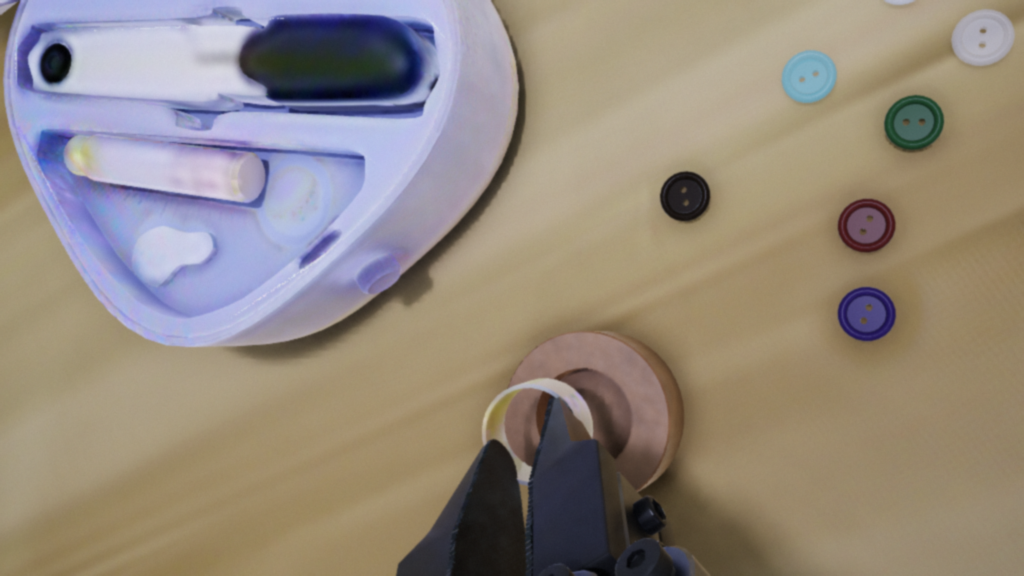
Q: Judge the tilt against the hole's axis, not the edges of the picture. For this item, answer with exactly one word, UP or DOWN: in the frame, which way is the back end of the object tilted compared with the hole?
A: DOWN
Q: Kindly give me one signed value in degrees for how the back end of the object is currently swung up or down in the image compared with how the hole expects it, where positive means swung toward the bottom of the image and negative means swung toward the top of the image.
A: +4.1°
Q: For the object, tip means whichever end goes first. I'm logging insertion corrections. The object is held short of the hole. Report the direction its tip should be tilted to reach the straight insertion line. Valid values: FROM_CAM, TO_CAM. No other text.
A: TO_CAM
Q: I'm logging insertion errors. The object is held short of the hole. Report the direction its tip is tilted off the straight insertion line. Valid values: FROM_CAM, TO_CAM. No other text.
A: FROM_CAM
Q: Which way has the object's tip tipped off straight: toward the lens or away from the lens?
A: Away from the lens, by 2.5°.
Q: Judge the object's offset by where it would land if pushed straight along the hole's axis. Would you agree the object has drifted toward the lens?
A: No
